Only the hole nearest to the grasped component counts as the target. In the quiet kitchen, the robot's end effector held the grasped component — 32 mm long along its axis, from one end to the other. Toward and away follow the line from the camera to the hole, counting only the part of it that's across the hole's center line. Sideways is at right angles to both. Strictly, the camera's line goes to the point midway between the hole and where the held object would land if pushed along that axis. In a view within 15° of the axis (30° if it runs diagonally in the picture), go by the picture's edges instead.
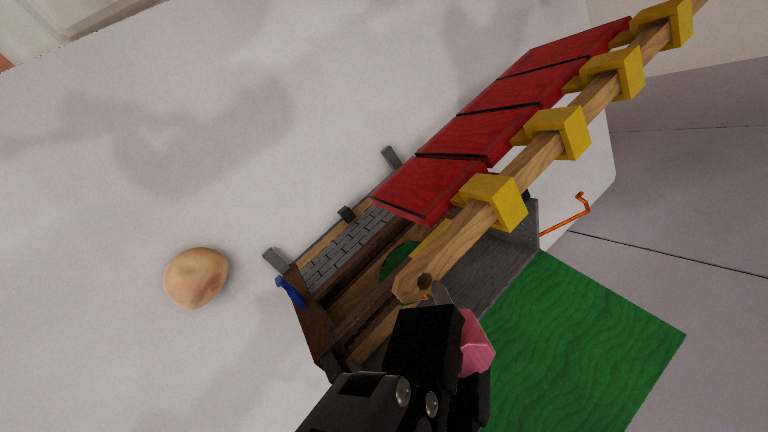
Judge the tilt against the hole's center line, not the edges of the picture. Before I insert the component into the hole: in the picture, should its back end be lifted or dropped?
Lifted
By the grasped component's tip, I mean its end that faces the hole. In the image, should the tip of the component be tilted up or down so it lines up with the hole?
down
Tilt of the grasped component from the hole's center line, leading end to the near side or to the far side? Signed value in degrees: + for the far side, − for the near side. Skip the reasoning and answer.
6
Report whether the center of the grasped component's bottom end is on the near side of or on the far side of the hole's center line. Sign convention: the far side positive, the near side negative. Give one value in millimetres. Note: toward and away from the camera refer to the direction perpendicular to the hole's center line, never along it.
0.4
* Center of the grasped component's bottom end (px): (434, 282)
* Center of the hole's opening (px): (424, 281)
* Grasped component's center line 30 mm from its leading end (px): (467, 355)
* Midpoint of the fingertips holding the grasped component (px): (446, 325)
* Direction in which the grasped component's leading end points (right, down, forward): [-0.13, -0.43, 0.89]
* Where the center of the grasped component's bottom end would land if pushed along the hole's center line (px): (428, 277)
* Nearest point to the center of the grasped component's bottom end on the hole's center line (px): (431, 285)
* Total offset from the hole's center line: 1.7 mm
